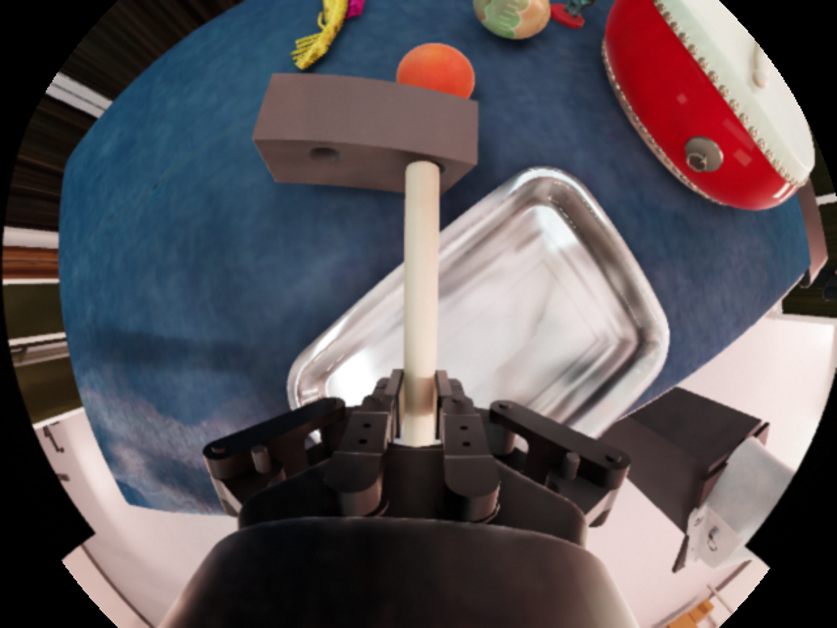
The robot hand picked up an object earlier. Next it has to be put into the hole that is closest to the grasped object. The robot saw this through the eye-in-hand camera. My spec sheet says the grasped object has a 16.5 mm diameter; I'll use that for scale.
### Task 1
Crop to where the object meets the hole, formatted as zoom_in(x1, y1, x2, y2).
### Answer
zoom_in(320, 100, 500, 280)
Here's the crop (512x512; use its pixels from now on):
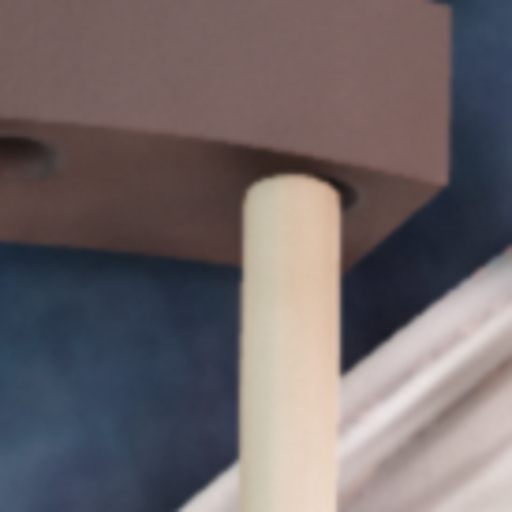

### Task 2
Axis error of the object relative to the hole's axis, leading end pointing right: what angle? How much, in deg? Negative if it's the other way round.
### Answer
-3.5

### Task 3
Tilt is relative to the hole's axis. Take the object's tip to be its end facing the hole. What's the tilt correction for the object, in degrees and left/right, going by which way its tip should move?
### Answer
3.5° right

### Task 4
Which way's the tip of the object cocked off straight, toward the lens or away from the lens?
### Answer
Toward

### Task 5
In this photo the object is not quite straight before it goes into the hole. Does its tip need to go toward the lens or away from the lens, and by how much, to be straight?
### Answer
Away from the lens, 5.5°

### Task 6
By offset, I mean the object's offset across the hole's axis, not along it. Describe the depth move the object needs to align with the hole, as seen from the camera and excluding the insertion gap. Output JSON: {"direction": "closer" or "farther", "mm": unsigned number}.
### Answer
{"direction": "farther", "mm": 9}

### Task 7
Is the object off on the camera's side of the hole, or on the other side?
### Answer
the camera's side

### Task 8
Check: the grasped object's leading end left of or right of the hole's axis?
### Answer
left

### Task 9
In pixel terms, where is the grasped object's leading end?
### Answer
(292, 184)

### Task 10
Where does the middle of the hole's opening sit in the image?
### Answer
(311, 195)

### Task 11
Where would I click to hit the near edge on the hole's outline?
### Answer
(313, 175)

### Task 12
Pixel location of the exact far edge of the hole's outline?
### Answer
(309, 212)

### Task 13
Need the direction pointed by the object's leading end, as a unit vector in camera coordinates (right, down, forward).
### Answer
[0.01, -0.99, -0.16]

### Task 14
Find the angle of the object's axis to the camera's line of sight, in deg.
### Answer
70.3

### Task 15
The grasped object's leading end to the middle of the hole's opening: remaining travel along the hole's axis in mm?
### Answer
2 mm

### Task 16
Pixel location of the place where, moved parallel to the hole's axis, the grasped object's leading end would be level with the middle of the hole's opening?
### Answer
(293, 173)
